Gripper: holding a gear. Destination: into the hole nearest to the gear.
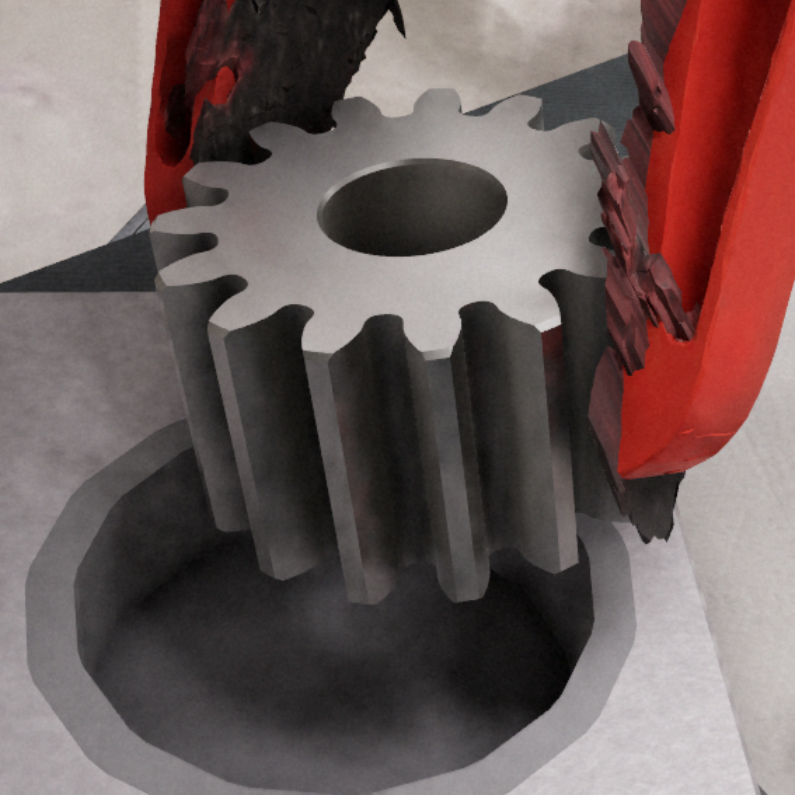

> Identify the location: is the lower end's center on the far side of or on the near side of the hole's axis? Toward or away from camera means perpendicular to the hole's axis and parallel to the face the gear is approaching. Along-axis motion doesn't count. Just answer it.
Far side
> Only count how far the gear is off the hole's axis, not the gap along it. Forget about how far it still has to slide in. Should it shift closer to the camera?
Yes
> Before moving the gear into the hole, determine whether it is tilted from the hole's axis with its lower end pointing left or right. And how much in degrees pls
Right, 9.8°
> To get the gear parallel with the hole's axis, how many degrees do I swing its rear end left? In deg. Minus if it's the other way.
-9.8
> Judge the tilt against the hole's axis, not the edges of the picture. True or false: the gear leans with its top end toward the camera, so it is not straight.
False
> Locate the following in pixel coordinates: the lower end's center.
(443, 442)
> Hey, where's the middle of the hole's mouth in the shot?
(344, 582)
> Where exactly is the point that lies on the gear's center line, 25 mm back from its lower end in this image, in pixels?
(413, 211)
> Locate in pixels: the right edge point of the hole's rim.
(595, 593)
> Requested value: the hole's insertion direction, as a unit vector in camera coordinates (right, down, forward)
[-0.19, 0.79, 0.58]
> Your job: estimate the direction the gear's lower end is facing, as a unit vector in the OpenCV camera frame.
[-0.01, 0.82, 0.57]
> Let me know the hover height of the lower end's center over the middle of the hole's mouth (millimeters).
7.3 mm
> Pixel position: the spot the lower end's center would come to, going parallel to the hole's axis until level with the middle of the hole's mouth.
(437, 499)
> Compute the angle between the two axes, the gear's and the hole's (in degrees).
10.3°
